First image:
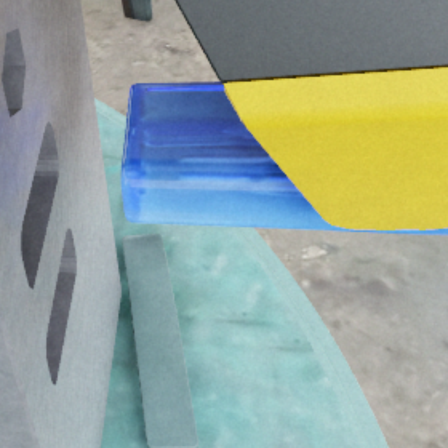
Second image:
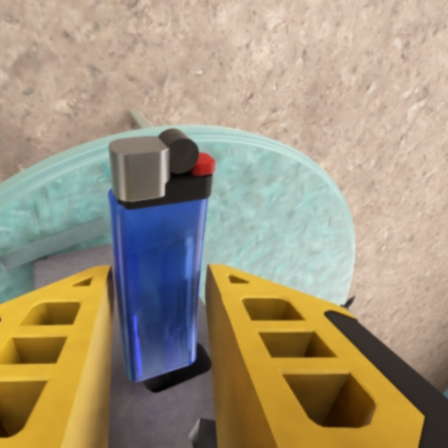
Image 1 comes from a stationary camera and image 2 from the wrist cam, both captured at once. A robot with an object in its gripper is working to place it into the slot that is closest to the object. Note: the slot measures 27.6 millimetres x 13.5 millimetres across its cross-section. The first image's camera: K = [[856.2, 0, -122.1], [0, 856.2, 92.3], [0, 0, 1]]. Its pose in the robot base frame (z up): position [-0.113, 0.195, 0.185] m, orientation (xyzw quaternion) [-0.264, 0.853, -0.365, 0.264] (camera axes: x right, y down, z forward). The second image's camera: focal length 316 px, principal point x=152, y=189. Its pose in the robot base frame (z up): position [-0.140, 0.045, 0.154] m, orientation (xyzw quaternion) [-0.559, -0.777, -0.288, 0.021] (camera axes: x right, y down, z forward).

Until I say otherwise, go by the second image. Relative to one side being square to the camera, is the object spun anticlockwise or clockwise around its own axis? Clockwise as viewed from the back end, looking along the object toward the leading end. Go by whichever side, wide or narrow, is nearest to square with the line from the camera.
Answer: Anticlockwise

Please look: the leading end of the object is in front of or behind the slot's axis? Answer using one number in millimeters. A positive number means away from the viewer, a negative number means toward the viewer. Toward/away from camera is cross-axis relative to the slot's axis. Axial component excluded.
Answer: -7

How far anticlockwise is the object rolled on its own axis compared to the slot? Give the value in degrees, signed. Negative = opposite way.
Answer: -5

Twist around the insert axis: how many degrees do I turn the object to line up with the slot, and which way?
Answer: 5°, counterclockwise

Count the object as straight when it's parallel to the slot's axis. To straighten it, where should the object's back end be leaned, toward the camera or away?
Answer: It should be leaned away from the camera.

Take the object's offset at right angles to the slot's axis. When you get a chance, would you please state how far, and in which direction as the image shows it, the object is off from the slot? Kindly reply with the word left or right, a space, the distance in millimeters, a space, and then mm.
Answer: left 6 mm

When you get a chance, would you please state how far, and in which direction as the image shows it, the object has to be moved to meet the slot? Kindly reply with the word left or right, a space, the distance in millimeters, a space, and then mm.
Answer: right 6 mm
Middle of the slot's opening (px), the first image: x=41, y=199
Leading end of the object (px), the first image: x=127, y=149
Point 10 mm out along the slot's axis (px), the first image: x=105, y=203
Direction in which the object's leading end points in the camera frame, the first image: [-0.92, 0.03, 0.40]
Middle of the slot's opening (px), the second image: x=176, y=366
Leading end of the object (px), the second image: x=159, y=359
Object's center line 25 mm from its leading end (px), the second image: x=160, y=309
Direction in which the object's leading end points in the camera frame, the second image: [0.00, 0.88, 0.47]
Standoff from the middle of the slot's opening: 13 mm
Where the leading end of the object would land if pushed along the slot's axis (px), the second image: x=159, y=382
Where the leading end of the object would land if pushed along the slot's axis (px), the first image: x=46, y=147

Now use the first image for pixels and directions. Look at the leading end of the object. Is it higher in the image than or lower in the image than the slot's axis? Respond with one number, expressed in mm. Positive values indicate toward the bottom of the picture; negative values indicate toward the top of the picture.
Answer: -8

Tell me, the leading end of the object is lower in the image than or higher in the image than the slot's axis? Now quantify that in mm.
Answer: Higher, 8 mm
